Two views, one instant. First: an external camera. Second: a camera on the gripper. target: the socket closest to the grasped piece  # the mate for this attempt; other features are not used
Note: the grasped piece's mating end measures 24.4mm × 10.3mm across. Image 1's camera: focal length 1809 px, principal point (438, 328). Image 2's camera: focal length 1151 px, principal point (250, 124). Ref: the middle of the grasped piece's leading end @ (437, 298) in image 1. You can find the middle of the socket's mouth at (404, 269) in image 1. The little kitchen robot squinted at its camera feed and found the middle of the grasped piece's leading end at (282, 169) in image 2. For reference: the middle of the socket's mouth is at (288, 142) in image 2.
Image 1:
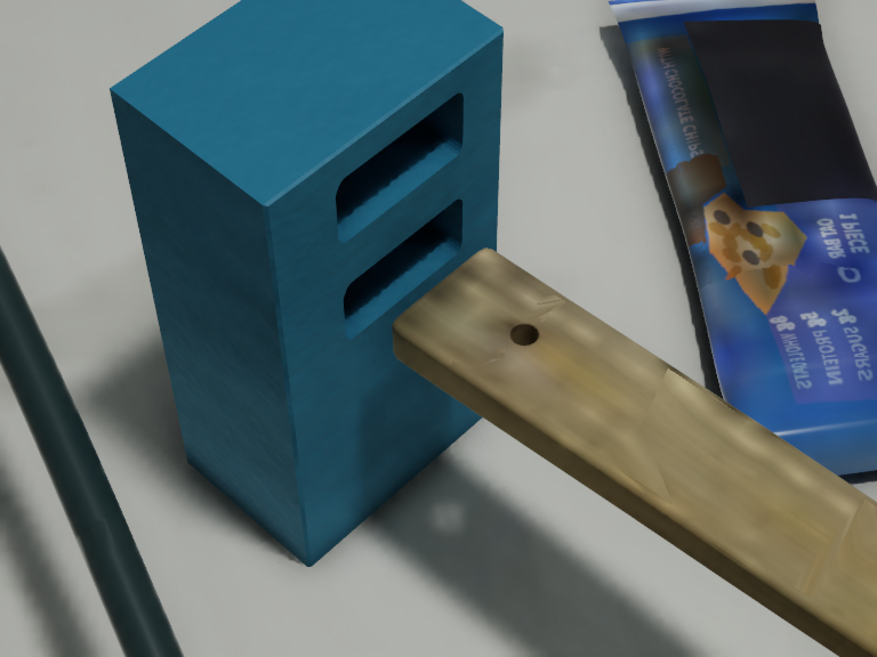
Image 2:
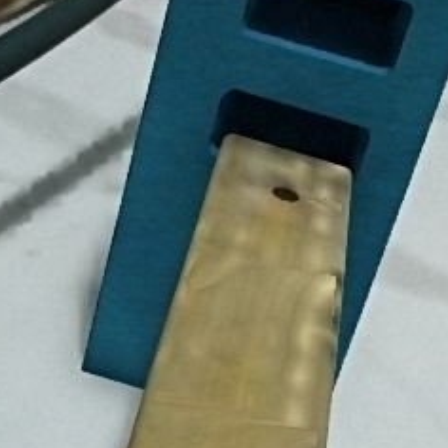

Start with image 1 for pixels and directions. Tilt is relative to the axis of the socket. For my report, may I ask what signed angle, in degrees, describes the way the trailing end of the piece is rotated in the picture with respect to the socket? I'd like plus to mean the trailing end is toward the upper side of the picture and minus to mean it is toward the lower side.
+2°
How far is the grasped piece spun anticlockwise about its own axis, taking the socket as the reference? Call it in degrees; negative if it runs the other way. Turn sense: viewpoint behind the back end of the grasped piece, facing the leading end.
0
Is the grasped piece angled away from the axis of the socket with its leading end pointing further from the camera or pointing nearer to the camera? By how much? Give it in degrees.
1° further
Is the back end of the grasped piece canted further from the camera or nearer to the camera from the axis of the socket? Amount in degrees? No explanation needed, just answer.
1° nearer
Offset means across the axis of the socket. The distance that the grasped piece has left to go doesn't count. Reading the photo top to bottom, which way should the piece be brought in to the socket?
Toward the top
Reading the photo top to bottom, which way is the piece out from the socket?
Toward the bottom
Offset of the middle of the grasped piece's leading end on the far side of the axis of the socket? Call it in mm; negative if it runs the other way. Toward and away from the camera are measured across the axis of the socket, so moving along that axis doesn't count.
2
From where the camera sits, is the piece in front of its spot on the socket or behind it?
behind
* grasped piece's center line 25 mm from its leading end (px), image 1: (547, 376)
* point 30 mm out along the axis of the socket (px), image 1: (534, 366)
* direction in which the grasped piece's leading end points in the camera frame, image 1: [-0.73, -0.52, 0.44]
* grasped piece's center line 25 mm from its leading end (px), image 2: (268, 235)
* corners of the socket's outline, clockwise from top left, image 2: (224, 86), (373, 130), (350, 196), (205, 153)
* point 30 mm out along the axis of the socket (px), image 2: (267, 219)
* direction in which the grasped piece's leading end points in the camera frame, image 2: [0.12, -0.40, 0.91]
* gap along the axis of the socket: 7 mm
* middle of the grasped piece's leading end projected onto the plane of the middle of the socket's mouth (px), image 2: (287, 152)
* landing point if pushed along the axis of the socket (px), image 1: (406, 275)
